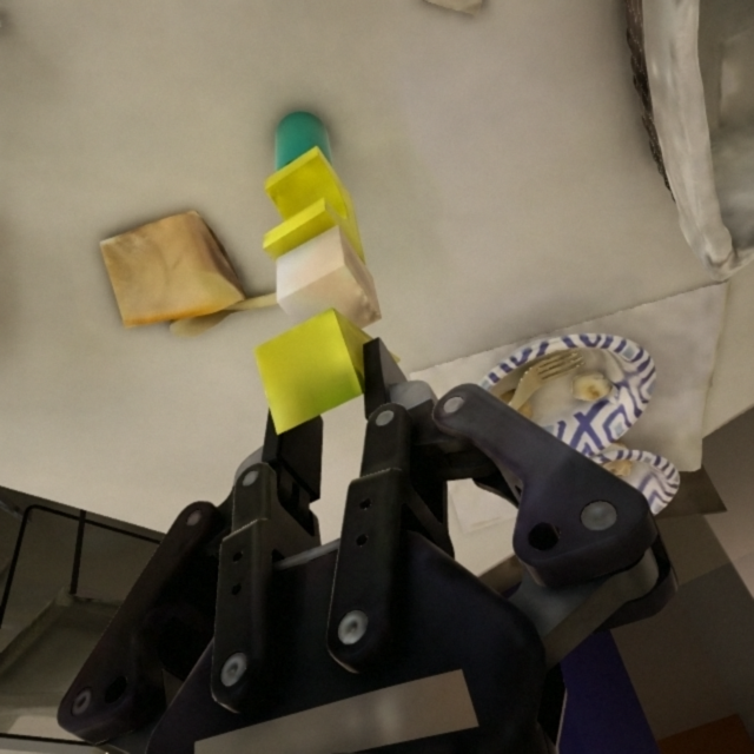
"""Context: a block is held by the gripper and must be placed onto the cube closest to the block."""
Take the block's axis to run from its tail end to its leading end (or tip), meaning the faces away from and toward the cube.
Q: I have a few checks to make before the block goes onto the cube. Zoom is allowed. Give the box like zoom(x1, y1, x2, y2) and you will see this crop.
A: zoom(210, 230, 490, 510)
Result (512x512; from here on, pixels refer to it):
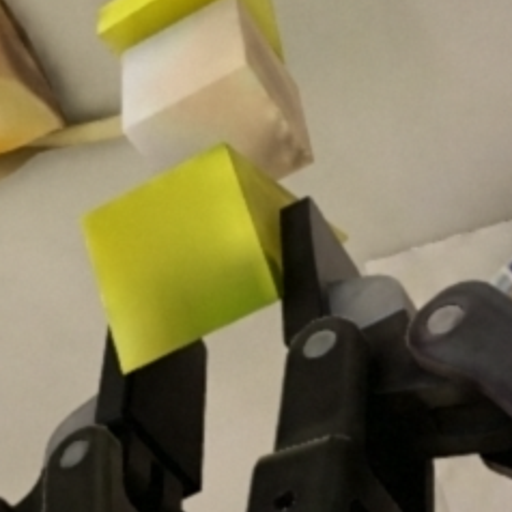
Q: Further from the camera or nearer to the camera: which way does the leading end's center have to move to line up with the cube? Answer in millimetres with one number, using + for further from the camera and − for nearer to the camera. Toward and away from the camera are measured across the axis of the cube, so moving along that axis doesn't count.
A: -6.8
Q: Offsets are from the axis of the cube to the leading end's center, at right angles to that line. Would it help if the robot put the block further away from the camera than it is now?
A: No
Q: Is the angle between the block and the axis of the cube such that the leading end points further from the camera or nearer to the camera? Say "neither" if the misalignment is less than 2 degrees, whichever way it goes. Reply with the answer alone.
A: Nearer
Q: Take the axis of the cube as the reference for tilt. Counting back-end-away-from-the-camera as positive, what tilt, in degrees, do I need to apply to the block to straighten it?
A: -24.3 degrees
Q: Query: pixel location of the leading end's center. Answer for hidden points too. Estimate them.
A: (228,227)
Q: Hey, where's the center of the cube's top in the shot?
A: (221,147)
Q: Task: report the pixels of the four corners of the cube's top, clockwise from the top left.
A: (118,131), (247,61), (318,163), (197,224)
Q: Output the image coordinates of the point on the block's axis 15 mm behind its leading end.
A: (252,297)
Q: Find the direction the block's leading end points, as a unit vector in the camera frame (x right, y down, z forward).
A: [-0.32, -0.88, 0.35]
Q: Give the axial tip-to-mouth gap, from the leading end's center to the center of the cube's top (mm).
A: 16.6 mm
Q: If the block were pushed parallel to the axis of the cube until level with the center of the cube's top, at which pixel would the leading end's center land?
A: (222,174)
